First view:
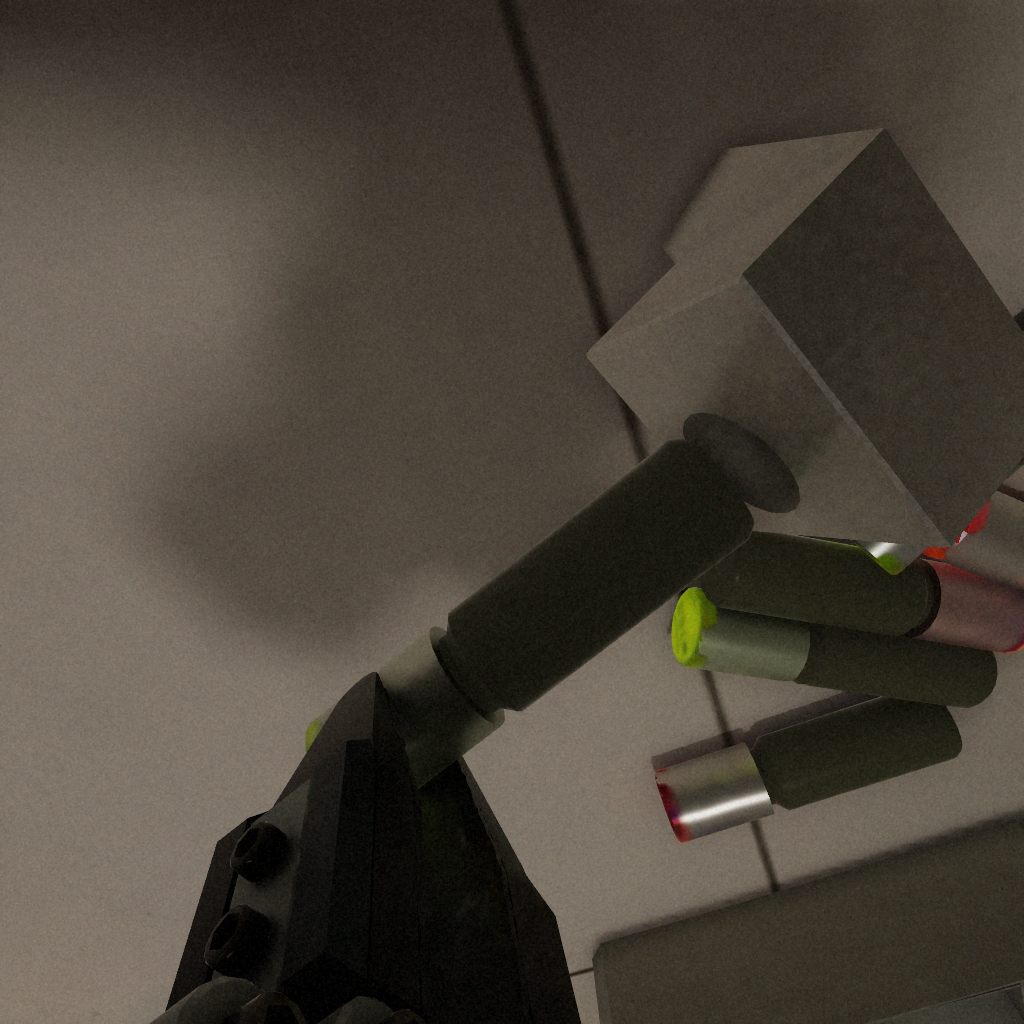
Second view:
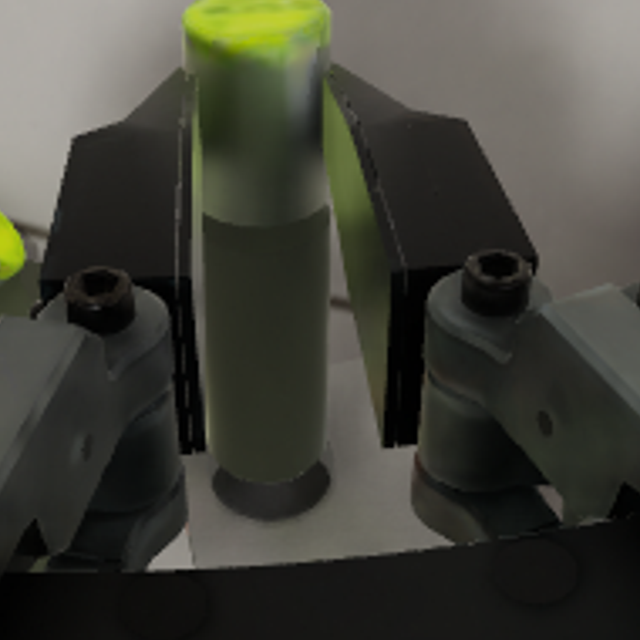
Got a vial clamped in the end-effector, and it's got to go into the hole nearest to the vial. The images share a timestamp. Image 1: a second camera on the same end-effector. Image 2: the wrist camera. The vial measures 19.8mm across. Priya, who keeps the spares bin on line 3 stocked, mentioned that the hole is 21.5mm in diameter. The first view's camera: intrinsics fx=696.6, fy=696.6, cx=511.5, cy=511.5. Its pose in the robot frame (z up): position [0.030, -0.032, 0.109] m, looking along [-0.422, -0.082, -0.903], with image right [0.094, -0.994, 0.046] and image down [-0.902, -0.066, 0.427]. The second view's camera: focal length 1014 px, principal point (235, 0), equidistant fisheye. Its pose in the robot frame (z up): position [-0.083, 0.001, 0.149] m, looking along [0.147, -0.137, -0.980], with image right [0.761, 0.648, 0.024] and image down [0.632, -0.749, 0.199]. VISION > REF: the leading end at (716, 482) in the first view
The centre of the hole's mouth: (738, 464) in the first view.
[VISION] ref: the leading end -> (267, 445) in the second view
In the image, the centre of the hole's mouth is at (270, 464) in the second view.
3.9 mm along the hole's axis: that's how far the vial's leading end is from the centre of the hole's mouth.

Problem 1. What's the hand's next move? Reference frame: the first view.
Tilt the vial's rear end 10° right and 14° to the near side, pivoting on its leading end. Shift the vial 1.5 mm to the near side. Then slide it straight in.
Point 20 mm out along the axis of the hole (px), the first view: (655, 555)
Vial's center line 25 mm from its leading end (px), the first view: (591, 578)
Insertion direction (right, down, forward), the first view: [0.69, -0.70, 0.18]
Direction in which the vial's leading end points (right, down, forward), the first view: [0.78, -0.62, -0.09]
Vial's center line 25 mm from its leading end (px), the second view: (264, 332)
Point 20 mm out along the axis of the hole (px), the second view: (268, 407)
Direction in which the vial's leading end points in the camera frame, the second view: [0.03, 0.94, 0.34]
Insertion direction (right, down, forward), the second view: [0.04, 0.80, 0.60]
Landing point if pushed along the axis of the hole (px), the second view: (268, 456)
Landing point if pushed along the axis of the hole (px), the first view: (732, 465)

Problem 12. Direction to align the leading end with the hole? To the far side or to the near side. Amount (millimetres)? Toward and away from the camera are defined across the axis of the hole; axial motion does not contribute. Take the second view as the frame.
1.6 mm to the near side
